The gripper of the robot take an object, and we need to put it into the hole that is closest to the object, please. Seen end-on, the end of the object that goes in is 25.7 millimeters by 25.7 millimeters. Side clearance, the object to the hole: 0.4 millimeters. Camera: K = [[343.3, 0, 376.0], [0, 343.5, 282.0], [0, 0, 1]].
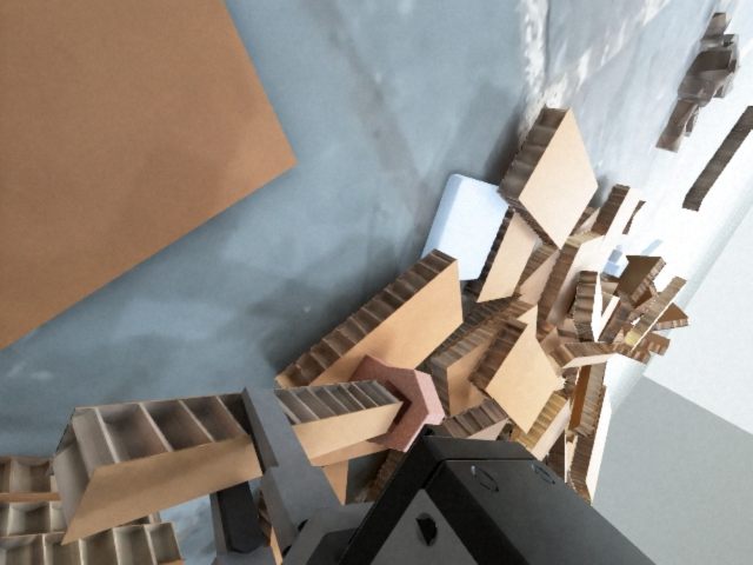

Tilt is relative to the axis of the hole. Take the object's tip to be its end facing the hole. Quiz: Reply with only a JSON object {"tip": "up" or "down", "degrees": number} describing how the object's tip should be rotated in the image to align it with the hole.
{"tip": "down", "degrees": 9}

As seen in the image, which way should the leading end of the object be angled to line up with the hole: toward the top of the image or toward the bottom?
bottom

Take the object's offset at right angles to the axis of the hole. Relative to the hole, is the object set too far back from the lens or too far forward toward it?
Too far back from the lens, 3.6 mm.

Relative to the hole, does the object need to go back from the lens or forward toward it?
Forward toward the lens, 3.6 mm.

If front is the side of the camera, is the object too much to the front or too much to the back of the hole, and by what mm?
Too much to the back, 3.6 mm.
